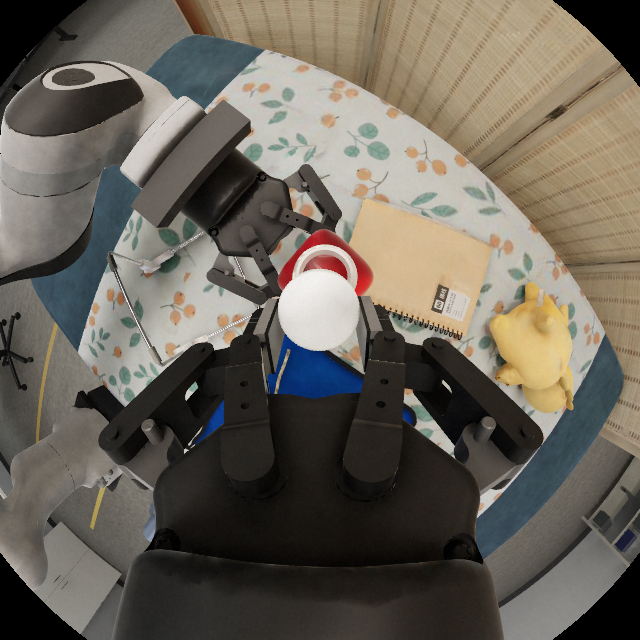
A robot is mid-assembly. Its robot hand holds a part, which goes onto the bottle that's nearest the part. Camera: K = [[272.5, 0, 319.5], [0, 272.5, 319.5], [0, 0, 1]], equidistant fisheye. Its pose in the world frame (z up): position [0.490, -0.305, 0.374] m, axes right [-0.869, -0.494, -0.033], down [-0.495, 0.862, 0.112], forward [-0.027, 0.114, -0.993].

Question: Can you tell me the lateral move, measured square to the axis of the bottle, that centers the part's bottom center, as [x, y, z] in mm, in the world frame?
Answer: [6.0, -16.2, 0.0]

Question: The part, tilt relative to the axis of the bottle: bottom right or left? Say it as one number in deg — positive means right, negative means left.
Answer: -1

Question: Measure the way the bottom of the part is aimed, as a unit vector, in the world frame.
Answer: [0.06, -0.09, -0.99]

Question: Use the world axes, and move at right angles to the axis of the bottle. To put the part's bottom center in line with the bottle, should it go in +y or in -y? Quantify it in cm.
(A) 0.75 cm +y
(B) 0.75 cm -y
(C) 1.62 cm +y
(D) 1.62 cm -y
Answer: D

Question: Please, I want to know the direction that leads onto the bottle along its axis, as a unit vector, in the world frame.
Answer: [0.00, 0.00, -1.00]

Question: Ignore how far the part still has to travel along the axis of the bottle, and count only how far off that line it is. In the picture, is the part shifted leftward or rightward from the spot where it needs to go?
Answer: It's shifted leftward.

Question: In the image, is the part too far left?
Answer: Yes

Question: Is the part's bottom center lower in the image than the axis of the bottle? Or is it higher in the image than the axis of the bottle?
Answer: lower
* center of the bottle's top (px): (324, 275)
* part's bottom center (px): (319, 306)
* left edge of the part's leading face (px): (282, 306)
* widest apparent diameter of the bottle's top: 59 px
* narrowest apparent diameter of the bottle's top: 58 px
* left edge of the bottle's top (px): (295, 275)
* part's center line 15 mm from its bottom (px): (318, 311)
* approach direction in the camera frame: [0.03, -0.11, 0.99]

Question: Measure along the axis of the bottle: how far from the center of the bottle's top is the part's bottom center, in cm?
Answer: Hard to tell when looking along the axis: about 0.00 to 1.40 cm. A side view would help.
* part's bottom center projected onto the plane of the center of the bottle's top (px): (319, 305)
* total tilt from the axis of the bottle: 6°
